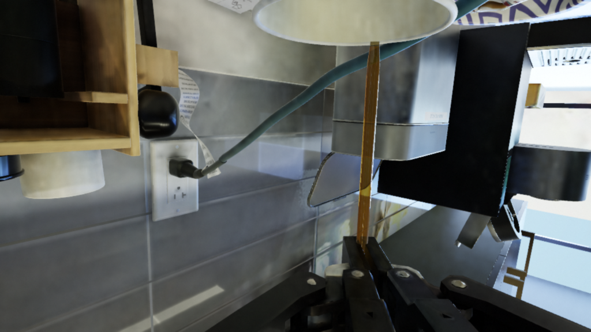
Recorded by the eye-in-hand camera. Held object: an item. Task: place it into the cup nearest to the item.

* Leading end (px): (374, 41)
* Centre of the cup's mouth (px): (348, 25)
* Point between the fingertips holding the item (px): (356, 254)
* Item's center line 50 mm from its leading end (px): (367, 154)
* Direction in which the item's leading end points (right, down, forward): [0.02, -0.98, -0.20]
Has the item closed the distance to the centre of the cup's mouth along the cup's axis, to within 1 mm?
No
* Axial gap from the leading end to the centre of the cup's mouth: 8.7 mm
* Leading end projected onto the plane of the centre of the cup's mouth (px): (376, 20)
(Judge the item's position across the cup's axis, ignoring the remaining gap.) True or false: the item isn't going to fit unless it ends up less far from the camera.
False
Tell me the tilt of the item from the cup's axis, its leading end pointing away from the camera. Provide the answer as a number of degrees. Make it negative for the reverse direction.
-1
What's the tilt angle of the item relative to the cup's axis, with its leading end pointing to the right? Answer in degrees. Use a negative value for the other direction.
-1
